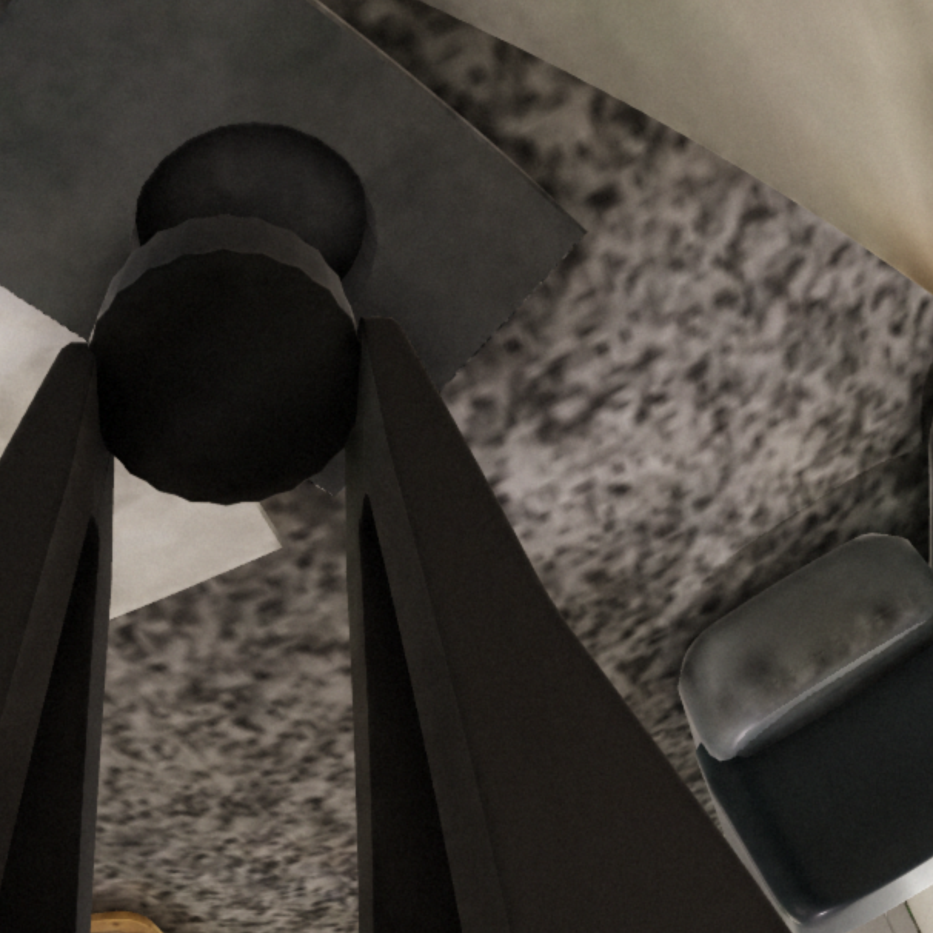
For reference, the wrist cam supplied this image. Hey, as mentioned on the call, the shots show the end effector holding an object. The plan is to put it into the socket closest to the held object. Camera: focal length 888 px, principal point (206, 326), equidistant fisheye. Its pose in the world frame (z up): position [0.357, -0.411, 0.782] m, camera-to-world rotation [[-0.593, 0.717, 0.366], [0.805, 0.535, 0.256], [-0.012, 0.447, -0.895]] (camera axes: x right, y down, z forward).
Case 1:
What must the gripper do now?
Swing the object's rear end 4 degrees farther from the camera, pivoting on its leading end. Move the object 0.35 cm right and 0.53 cm closer to the camera. Then slide it straight in.
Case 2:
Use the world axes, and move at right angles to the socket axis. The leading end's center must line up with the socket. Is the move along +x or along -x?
-x
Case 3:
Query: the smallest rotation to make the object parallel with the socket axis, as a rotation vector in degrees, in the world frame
[-3, 3, 0]
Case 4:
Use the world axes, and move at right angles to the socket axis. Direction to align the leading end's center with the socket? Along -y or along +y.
-y
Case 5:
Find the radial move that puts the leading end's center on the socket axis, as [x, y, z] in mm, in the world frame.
[-6.3, -0.7, 0.0]
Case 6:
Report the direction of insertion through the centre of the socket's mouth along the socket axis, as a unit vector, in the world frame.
[0.00, 0.00, -1.00]
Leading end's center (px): (225, 333)
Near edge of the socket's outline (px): (247, 121)
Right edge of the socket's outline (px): (377, 237)
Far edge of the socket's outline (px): (259, 353)
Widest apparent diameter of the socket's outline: 248 px
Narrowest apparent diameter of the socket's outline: 230 px
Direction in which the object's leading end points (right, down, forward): [0.02, -0.39, 0.92]
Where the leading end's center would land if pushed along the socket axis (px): (225, 288)
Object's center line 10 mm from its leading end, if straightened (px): (226, 382)
